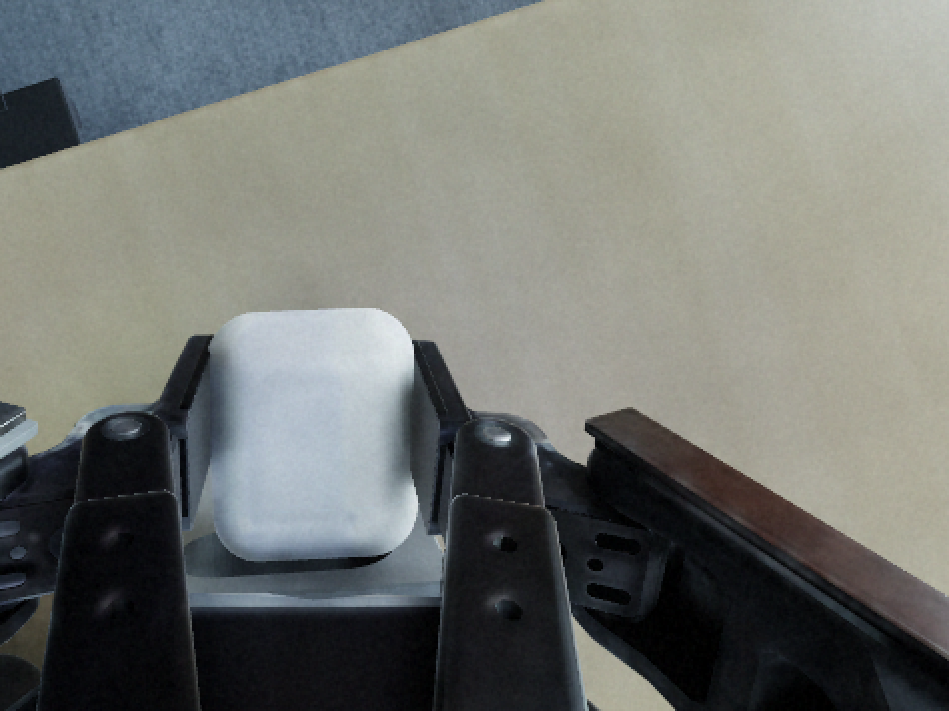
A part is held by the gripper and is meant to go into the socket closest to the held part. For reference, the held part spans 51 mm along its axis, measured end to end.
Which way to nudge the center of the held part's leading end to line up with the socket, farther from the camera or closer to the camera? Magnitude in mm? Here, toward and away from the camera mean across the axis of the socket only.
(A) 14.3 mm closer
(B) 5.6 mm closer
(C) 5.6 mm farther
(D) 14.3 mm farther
C
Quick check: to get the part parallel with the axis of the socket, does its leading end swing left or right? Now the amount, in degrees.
Right, 1°
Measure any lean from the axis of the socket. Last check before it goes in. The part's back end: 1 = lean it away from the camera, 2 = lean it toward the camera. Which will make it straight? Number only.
1
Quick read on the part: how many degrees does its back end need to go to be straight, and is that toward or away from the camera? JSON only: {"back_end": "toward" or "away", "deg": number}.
{"back_end": "away", "deg": 9}
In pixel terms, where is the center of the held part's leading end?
(316, 549)
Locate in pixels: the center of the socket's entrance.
(285, 547)
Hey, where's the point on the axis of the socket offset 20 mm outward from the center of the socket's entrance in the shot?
(281, 454)
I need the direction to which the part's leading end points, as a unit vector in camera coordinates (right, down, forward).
[0.03, 1.00, 0.09]
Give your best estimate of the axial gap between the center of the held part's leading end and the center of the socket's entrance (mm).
1.1 mm
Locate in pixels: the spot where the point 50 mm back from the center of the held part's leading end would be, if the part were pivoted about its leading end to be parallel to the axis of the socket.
(304, 312)
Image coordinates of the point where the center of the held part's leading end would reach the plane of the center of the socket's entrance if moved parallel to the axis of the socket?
(316, 555)
